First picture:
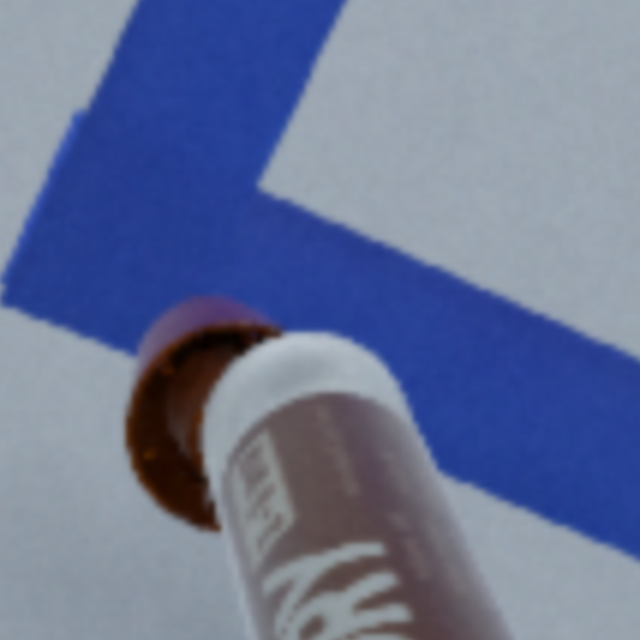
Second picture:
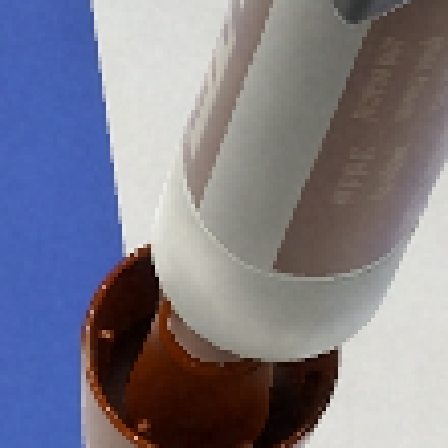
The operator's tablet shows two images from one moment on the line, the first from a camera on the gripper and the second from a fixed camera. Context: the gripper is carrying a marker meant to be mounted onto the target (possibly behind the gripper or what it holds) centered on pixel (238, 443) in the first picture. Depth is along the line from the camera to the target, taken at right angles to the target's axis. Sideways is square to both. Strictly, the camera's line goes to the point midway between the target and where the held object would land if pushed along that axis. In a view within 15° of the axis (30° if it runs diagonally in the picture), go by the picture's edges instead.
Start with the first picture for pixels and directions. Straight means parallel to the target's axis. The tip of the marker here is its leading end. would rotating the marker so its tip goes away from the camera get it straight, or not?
yes
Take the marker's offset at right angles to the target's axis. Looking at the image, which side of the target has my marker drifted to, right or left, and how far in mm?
Right, 6 mm
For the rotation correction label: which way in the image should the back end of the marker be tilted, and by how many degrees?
Right, 2°
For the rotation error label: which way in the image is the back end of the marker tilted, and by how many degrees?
Left, 2°
